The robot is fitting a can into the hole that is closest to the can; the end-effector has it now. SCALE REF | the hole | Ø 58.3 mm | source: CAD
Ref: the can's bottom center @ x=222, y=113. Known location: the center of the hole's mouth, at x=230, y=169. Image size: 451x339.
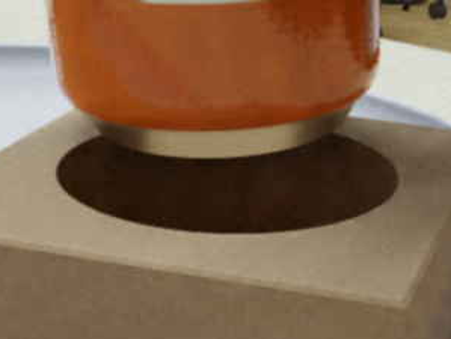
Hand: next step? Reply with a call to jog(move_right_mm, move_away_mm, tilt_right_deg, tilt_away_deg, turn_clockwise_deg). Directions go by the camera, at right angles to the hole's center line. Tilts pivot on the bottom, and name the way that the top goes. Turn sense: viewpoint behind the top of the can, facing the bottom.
jog(1.4, -16.5, 4, 2, 0)
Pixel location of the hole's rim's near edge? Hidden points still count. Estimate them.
x=231, y=234
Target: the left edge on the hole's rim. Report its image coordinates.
x=57, y=165
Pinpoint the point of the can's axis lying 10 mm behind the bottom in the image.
x=218, y=59
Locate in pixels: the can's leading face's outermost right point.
x=351, y=109
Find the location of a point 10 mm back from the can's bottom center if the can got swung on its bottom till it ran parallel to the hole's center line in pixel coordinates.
x=222, y=59
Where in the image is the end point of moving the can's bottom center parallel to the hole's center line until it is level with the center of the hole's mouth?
x=222, y=138
